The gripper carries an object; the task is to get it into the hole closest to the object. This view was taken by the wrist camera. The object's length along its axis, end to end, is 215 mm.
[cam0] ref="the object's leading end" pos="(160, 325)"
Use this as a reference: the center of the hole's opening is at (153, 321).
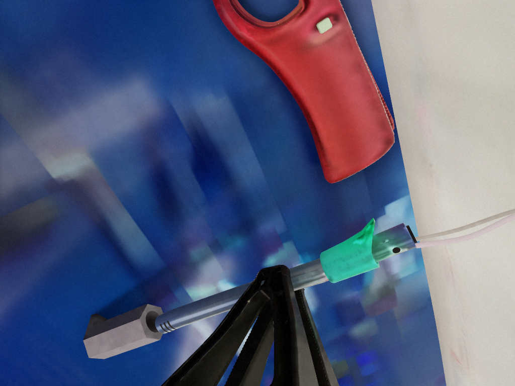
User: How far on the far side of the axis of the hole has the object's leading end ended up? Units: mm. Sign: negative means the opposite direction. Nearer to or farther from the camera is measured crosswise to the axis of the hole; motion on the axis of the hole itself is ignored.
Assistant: -4.4

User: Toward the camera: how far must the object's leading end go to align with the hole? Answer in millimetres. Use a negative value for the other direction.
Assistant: -4.4

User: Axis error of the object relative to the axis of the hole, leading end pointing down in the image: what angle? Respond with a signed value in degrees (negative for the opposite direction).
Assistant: 0
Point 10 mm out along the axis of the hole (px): (167, 316)
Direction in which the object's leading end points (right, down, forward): [-0.85, 0.41, 0.35]
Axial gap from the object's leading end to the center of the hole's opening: 8.0 mm
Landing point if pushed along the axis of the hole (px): (149, 329)
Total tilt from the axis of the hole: 0°
